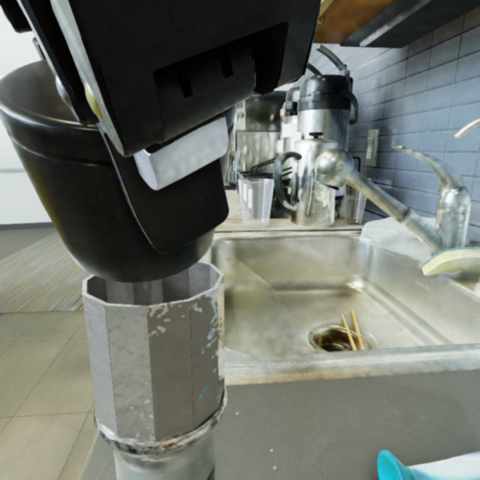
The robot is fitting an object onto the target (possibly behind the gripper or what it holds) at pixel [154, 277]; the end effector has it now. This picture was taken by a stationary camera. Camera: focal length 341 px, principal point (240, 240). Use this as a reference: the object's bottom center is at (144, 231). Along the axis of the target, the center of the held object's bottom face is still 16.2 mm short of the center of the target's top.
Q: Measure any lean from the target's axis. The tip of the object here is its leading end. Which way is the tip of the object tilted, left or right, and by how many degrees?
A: Right, 2 degrees
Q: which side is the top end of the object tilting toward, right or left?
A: left
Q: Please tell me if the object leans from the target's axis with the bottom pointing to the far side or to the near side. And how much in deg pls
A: 28° to the far side
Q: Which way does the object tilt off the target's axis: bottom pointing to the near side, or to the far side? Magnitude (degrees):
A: 28° to the far side
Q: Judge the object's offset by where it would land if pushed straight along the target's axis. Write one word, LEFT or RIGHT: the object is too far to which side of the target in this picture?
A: LEFT
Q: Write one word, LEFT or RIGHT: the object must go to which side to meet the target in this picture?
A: RIGHT
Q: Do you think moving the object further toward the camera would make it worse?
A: No
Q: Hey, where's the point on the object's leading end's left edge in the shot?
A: (68, 237)
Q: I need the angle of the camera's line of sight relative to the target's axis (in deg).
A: 70
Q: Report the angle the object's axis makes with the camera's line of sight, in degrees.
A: 49
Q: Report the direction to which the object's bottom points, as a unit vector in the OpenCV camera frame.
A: [-0.09, 0.74, 0.67]
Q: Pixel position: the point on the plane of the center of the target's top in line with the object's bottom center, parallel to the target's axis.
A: (147, 273)
